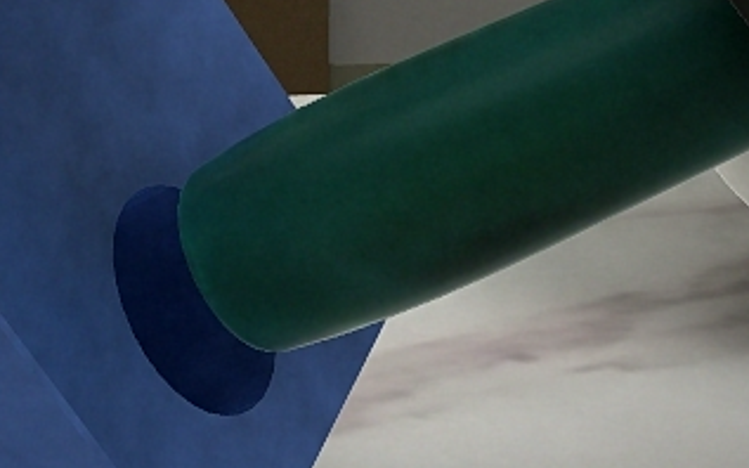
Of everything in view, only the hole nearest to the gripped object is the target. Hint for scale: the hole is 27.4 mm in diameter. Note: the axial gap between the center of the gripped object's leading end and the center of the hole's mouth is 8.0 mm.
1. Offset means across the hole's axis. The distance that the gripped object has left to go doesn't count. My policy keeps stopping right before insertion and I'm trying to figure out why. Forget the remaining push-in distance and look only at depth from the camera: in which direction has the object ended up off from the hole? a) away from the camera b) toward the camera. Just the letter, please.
b
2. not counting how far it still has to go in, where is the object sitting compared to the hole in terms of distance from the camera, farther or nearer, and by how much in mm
nearer, 2 mm
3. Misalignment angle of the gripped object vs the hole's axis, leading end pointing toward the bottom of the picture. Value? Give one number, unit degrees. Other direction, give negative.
1
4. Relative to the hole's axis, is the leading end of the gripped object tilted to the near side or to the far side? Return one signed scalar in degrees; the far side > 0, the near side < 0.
-3
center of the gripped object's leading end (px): (235, 261)
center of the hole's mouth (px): (197, 298)
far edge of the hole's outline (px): (257, 270)
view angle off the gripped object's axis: 61°
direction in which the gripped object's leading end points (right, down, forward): [-0.79, 0.39, 0.47]
